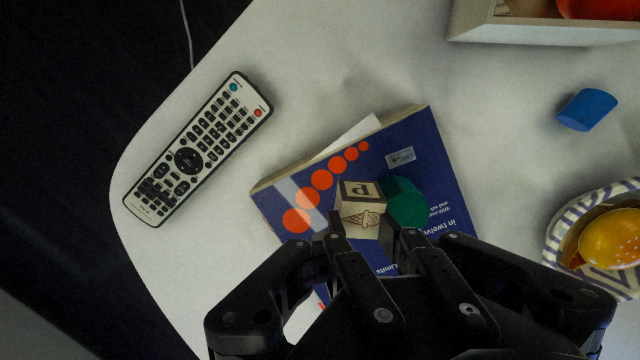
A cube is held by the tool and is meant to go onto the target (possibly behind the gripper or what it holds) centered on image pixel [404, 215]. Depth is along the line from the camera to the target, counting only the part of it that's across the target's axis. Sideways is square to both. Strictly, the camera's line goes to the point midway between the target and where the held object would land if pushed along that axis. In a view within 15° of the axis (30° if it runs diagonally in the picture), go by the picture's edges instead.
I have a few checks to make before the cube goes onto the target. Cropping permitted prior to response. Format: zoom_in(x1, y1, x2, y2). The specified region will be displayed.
zoom_in(230, 50, 470, 290)
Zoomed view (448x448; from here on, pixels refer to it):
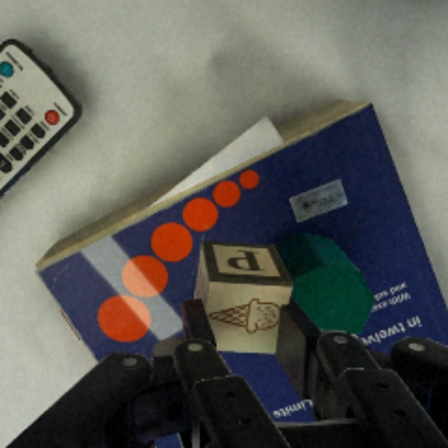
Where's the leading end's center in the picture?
(232,276)
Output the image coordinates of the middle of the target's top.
(325,308)
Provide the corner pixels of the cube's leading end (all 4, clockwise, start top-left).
(201,239), (274,244), (260,309), (192,305)
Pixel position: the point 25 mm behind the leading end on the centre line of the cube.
(242,312)
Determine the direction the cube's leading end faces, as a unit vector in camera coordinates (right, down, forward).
[-0.02, -0.45, 0.89]
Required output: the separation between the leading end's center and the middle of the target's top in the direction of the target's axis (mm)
3.3 mm
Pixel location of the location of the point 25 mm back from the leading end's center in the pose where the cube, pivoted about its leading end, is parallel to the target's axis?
(238,305)
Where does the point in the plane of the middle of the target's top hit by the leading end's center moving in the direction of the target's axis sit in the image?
(231,272)
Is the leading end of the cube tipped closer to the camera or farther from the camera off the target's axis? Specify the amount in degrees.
Closer, 8 deg
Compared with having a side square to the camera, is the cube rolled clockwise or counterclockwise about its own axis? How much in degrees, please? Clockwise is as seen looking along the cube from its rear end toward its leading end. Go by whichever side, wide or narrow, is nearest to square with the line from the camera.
Clockwise, 22 deg
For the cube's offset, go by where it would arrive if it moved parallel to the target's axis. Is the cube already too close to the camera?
Yes
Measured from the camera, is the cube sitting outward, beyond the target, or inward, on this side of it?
Inward
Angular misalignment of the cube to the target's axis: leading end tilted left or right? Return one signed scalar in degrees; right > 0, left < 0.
-1
